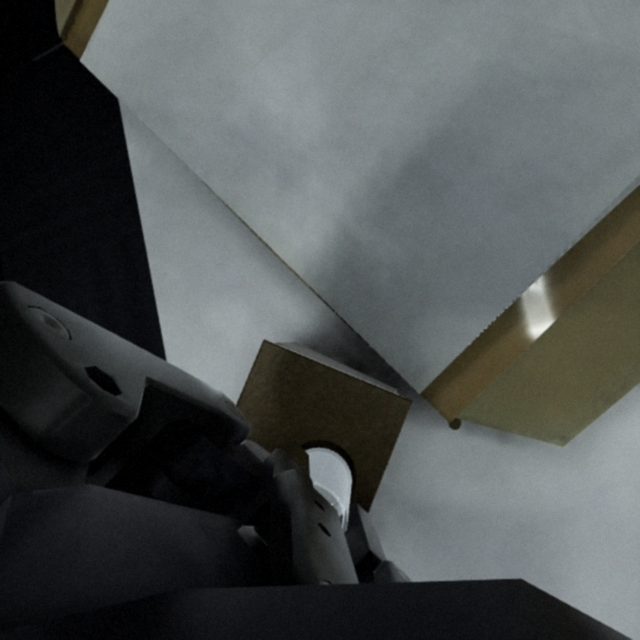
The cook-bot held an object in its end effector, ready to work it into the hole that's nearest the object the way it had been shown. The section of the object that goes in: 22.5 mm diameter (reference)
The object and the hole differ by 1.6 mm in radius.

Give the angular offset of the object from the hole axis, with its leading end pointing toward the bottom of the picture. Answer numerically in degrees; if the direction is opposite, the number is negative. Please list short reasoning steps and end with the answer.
Leading end at x=320, y=478
10 mm back along its center line: x=316, y=489
If it were straight, that would be at x=320, y=485
The difference has a component of 4.1 px toward the bottom of the picture
At about 3.16 px/mm, that's 4.1 / 3.16 = 1.3 mm
Its rear end leans asin(1.3 / 10) = 7° that way, so its leading end points toward the top of the picture
Final answer: -7
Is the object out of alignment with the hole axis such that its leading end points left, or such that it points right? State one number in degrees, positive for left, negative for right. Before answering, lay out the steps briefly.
Leading end at x=320, y=478
10 mm back along its center line: x=316, y=489
If it were straight, that would be at x=320, y=485
The difference has a component of 3.9 px left
At about 3.08 px/mm, that's 3.9 / 3.08 = 1.3 mm
Its rear end leans asin(1.3 / 10) = 7° that way, so its leading end points right
Final answer: -7
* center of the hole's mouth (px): x=319, y=477
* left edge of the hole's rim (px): x=282, y=477
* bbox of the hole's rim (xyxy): [283, 440, 356, 515]
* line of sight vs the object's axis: 22°
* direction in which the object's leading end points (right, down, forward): [0.12, -0.05, 0.99]
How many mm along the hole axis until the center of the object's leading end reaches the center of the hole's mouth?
Hard to tell from nearly end-on: probably 0 to 5 mm. A side view would help.
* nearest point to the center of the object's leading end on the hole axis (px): x=319, y=479
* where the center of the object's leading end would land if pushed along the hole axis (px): x=320, y=476
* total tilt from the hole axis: 10°
